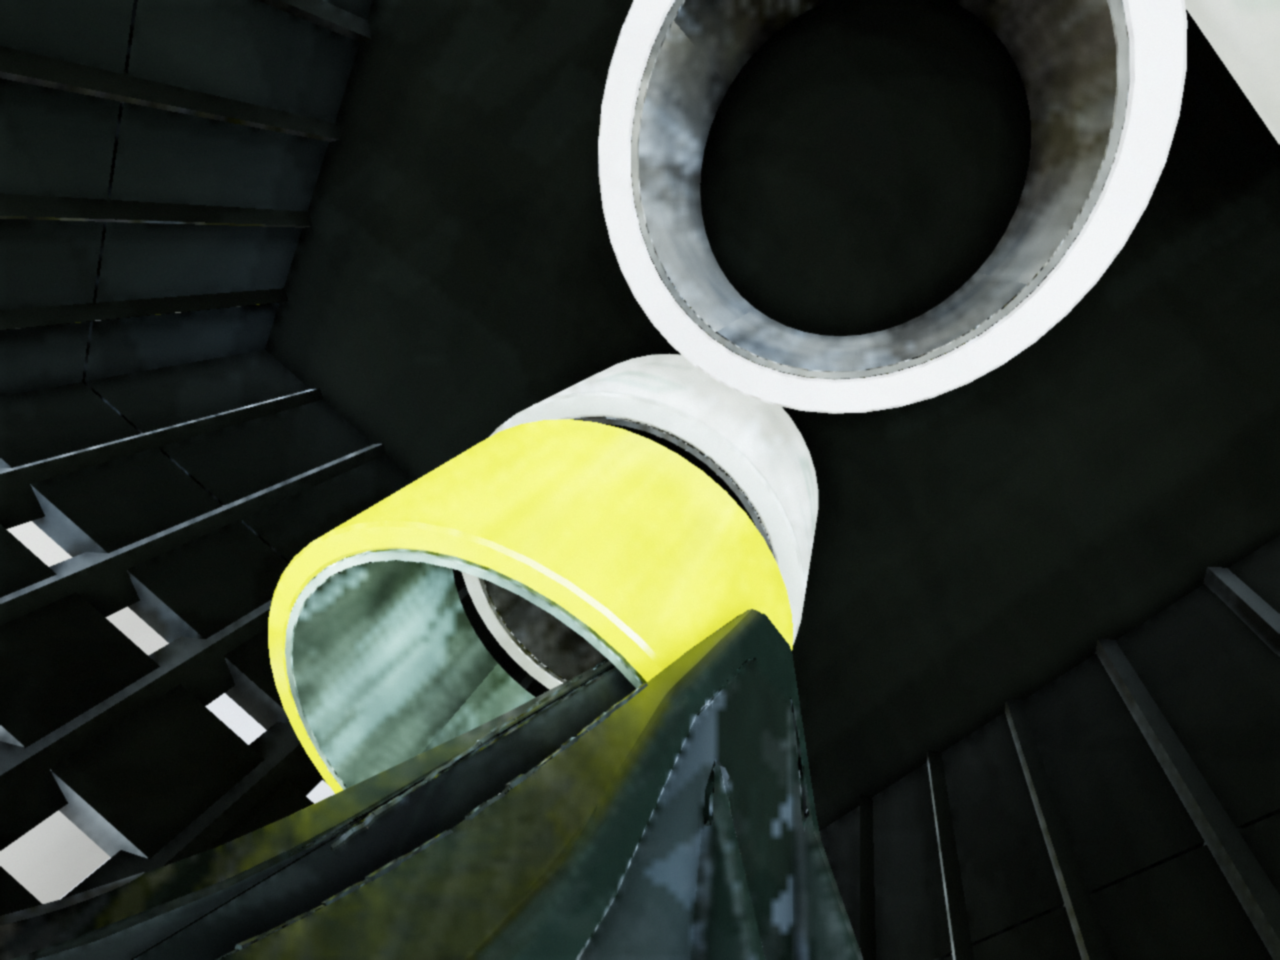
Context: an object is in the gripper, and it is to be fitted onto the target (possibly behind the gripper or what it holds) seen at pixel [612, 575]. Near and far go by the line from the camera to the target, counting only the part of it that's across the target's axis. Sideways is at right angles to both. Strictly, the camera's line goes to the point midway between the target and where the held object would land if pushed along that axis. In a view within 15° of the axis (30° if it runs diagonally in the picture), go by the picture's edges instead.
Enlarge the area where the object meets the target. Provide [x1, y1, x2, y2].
[430, 320, 1020, 910]
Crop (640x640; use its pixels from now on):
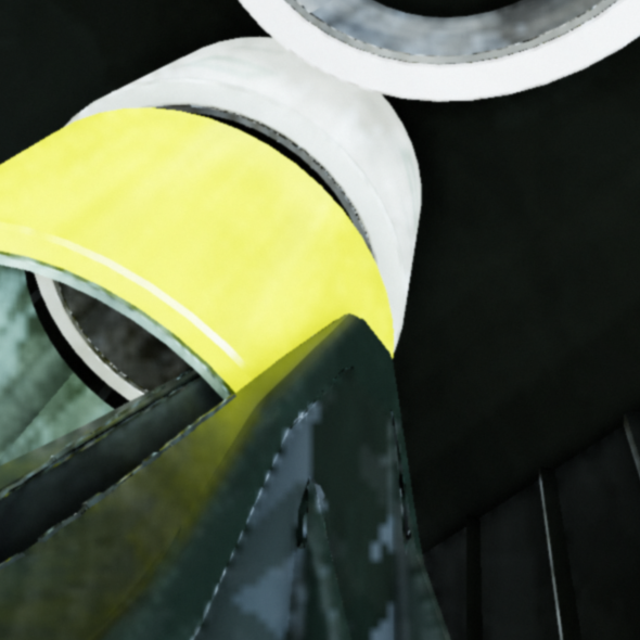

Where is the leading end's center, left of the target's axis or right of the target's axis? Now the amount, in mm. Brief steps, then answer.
Leading end at [177, 310], target at [197, 277]
Gap along the axis ≈ 12.5 mm
Pushed straight on, it lands at [199, 280]
Its miss has a component of 3.1 px right
Scale that way ≈ 4.47 px/mm
Offset = 3.1 / 4.47 = 0.7 mm
=> right, 0.7 mm

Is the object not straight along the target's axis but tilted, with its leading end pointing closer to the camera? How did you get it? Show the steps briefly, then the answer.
Leading end at [177, 310]
30 mm back along its center line: [102, 411]
If it were straight, that would be at [107, 404]
The difference has a component of 9.0 px farther from the camera
At about 4.15 px/mm, that's 9.0 / 4.15 = 2.2 mm
Its back end leans asin(2.2 / 30) = 4° that way, so its leading end points closer to the camera
=> yes

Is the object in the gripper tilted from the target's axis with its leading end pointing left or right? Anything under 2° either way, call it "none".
none

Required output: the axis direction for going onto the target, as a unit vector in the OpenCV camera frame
[0.32, -0.34, 0.88]

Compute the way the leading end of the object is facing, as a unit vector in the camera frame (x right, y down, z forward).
[0.36, -0.40, 0.85]

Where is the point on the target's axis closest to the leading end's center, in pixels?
[176, 306]
